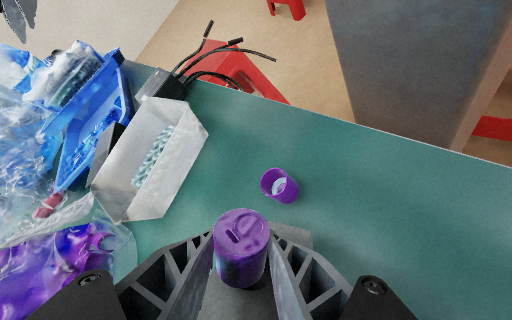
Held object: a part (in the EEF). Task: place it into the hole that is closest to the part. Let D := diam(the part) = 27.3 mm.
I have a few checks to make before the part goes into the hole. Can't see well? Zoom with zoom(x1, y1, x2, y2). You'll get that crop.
zoom(170, 180, 310, 320)
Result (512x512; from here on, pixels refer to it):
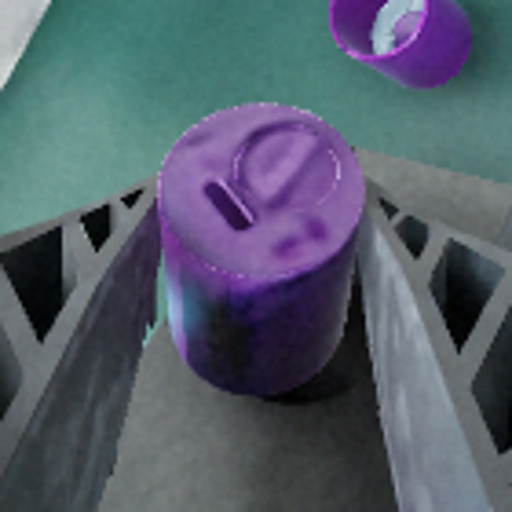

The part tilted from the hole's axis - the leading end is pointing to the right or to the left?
left

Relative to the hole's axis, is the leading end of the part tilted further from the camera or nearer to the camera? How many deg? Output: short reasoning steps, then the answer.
If it were straight, the part would be seen about 41° from end-on
It's seen about 29° from end-on
Its rear end leans 41 - 29 = 12° nearer to the camera, so its leading end points further from the camera
Final answer: 12° further
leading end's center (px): (258, 302)
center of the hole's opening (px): (304, 312)
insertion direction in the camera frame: [0.14, 0.90, 0.41]
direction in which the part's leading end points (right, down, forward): [-0.06, 0.82, 0.57]
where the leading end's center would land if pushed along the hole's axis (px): (263, 320)
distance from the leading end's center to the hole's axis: 6.6 mm
